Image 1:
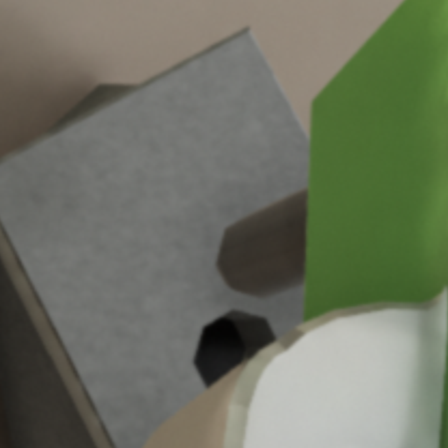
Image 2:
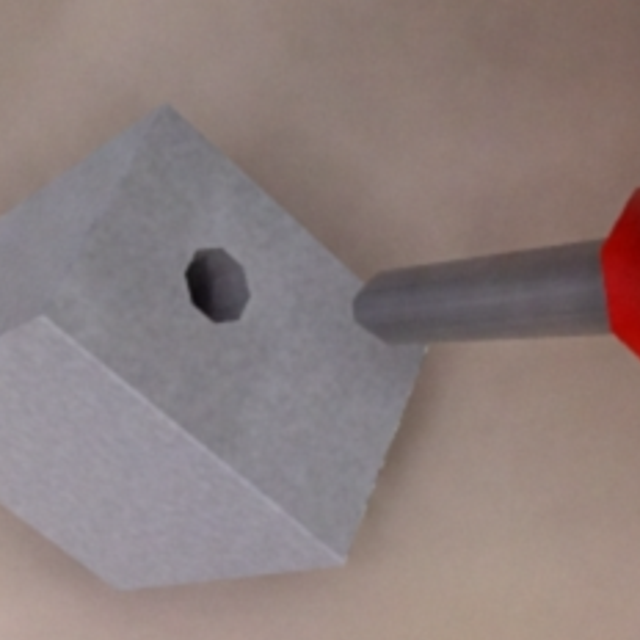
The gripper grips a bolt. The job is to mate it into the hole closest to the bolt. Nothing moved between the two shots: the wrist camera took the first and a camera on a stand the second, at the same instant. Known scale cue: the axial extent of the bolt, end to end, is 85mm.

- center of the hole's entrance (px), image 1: (237, 355)
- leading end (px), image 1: (238, 263)
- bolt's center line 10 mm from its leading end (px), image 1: (277, 247)
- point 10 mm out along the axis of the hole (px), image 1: (251, 356)
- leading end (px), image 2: (370, 308)
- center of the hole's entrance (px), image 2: (218, 285)
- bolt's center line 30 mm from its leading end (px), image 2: (571, 289)
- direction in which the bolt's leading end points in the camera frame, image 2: [-0.36, 0.02, 0.93]
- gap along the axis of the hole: 18.1 mm
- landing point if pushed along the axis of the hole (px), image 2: (265, 346)
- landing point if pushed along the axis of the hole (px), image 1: (215, 269)

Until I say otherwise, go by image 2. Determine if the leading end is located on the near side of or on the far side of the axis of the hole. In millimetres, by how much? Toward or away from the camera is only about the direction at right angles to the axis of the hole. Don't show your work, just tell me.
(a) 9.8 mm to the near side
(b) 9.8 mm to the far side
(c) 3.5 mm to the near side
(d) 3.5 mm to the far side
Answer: d

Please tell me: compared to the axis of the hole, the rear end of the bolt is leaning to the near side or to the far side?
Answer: near side

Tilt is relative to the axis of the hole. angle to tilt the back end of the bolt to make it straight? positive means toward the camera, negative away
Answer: -14°

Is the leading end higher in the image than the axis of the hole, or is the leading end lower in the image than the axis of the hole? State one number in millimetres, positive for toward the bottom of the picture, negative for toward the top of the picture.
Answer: 9.1

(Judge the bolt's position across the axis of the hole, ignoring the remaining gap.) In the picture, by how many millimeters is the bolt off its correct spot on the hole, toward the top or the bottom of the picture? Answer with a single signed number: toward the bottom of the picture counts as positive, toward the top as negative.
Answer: +9.1 mm

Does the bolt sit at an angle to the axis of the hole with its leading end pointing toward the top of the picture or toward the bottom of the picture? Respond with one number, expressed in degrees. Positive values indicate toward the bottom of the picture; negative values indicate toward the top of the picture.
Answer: -8

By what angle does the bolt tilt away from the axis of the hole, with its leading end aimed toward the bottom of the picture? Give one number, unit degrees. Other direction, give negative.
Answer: -8
